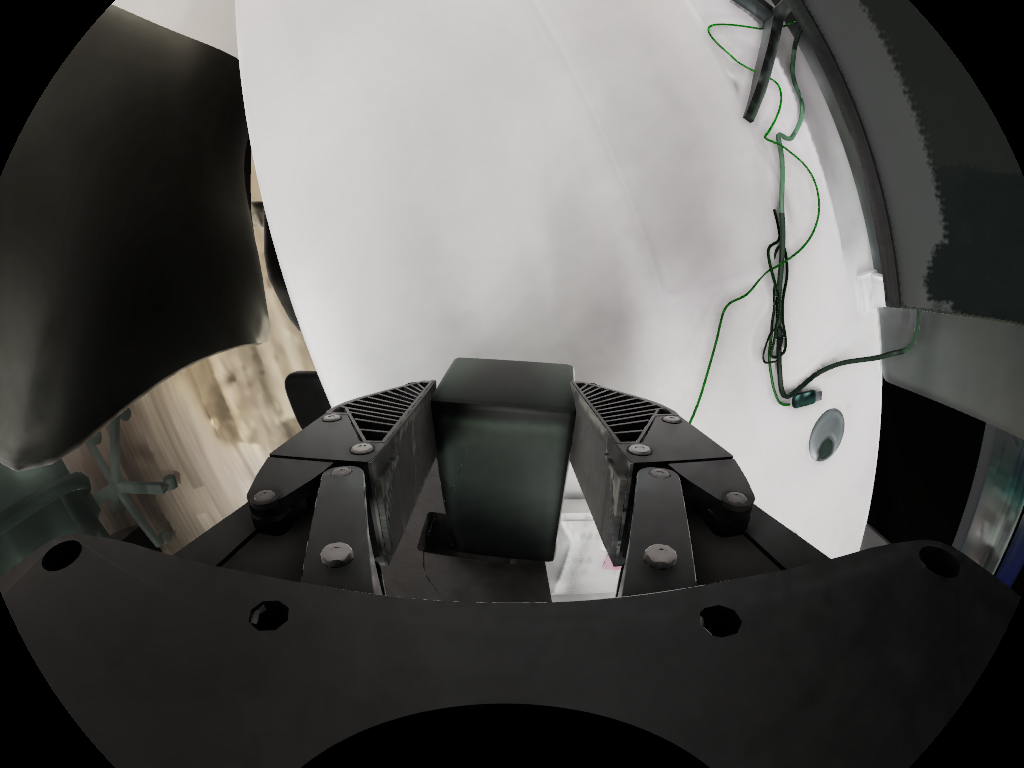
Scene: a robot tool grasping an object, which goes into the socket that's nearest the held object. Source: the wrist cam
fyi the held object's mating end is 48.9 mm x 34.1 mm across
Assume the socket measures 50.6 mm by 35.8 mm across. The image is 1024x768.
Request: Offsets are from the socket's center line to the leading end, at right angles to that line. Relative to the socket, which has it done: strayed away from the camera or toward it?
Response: toward
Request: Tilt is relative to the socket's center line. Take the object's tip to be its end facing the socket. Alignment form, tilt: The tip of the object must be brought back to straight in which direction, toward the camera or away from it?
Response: The tip must be brought back 18° toward the camera.
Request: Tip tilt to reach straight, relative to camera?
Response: 18° toward the camera.
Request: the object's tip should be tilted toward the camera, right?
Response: yes
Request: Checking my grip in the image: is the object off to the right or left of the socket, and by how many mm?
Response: Right, 17.8 mm
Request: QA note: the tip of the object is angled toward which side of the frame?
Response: Right
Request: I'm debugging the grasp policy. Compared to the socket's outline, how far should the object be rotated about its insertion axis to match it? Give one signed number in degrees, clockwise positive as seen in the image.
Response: -7°
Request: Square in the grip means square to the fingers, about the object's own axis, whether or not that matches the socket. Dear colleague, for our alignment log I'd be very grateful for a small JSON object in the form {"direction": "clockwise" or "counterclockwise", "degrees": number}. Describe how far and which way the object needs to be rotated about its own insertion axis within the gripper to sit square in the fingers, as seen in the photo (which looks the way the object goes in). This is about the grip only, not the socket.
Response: {"direction": "counterclockwise", "degrees": 8}
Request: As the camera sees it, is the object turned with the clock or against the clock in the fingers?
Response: with
